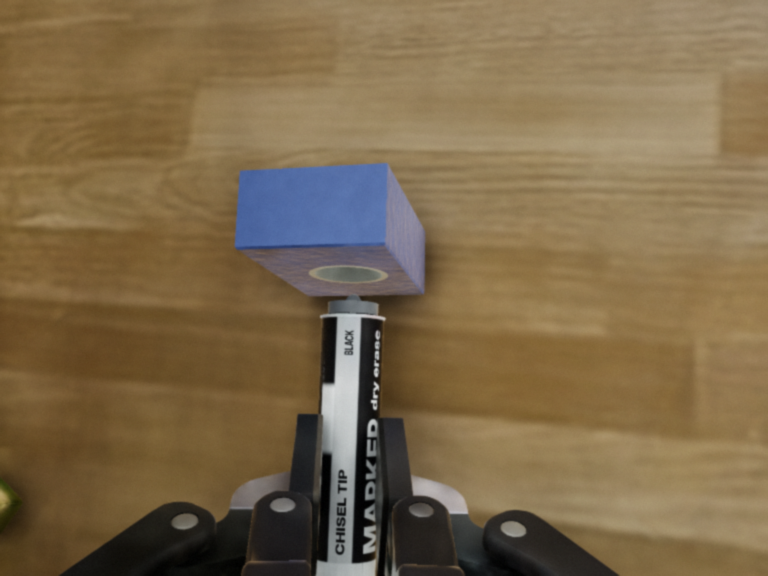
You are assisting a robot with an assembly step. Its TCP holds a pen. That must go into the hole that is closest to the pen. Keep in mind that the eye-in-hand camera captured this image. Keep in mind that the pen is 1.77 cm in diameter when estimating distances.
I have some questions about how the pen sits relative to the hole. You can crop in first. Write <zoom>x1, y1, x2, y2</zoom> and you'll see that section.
<zoom>190, 186, 580, 576</zoom>
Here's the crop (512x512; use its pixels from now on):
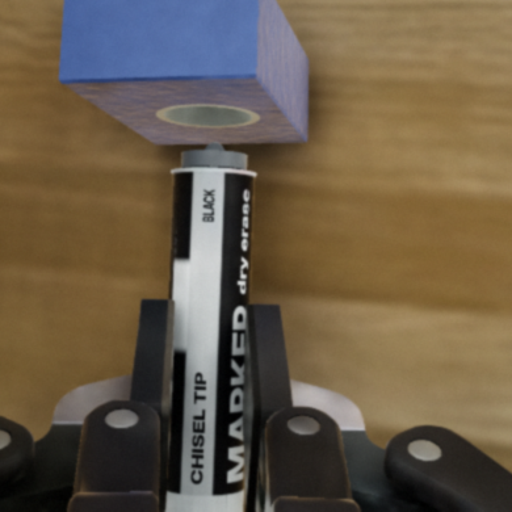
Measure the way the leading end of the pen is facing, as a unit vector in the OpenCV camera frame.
[0.03, -0.99, 0.14]
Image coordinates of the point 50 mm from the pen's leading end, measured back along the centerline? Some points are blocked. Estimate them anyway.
(205, 387)
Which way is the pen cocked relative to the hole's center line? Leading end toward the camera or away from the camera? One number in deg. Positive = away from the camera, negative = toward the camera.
-4
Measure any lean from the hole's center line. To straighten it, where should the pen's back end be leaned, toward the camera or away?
It should be leaned toward the camera.
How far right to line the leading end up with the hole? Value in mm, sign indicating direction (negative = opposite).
-1.6
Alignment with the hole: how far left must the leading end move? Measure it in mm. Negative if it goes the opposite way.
1.6
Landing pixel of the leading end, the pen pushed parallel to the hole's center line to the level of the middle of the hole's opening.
(215, 110)
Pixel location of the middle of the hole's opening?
(208, 116)
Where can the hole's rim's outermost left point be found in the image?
(163, 114)
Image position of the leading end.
(214, 142)
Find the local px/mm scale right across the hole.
4.6
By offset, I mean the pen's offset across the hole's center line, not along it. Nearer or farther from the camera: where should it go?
farther
